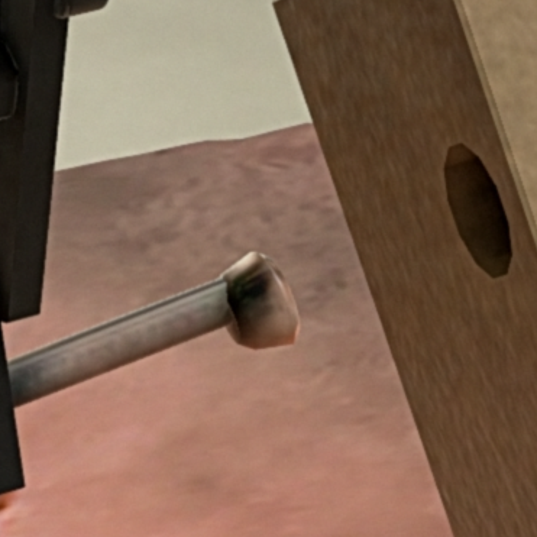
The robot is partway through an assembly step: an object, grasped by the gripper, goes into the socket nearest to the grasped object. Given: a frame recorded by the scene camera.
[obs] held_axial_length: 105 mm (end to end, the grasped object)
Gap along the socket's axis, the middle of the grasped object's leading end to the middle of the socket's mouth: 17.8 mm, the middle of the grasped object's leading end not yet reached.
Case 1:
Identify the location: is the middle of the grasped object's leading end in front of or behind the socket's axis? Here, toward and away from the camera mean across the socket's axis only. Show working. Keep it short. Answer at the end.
Leading end at [283, 293], socket at [477, 211]
Gap along the axis ≈ 17.8 mm
Pushed straight in, it lands at [454, 234]
Its miss has a component of 29.5 px away from the viewer
Scale that way ≈ 3.89 px/mm
Offset = 29.5 / 3.89 = 7.6 mm
Answer: behind
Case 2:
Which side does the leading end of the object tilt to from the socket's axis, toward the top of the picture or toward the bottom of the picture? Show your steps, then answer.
Leading end at [283, 293]
20 mm back along its center line: [82, 372]
If it were straight, that would be at [82, 363]
The difference has a component of 8.4 px toward the bottom of the picture
At about 11.14 px/mm, that's 8.4 / 11.14 = 0.8 mm
Its back end leans asin(0.8 / 20) = 2° that way, so its leading end points toward the top of the picture
Answer: up
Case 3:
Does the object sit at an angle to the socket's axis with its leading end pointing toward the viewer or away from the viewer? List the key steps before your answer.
Leading end at [283, 293]
20 mm back along its center line: [82, 372]
If it were straight, that would be at [82, 363]
The difference has a component of 4.3 px away from the viewer
At about 2.86 px/mm, that's 4.3 / 2.86 = 1.5 mm
Its back end leans asin(1.5 / 20) = 4° that way, so its leading end points toward the viewer
Answer: toward
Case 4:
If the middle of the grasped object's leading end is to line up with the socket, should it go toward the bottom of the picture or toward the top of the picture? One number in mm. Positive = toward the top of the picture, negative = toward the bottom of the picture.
1.3
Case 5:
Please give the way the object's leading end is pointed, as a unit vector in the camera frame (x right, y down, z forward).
[0.88, -0.37, 0.29]
